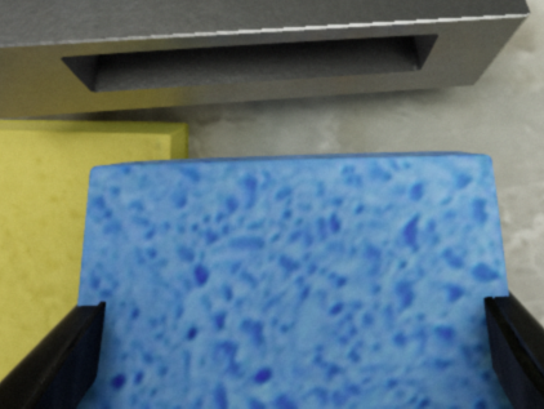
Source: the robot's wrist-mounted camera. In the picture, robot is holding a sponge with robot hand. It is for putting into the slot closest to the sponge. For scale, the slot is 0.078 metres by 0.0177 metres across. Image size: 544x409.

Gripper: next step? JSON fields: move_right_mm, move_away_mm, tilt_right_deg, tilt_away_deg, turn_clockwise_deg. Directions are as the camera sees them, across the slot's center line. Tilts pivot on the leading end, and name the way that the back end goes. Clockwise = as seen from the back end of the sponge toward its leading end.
{"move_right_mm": -6.7, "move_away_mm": -1.5, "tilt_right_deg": 2, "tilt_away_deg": -16, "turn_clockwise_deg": 1}

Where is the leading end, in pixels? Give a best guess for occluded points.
[294, 154]

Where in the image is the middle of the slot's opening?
[257, 64]

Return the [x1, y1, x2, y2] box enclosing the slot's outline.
[58, 33, 440, 92]

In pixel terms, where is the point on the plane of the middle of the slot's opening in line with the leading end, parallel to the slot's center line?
[287, 65]
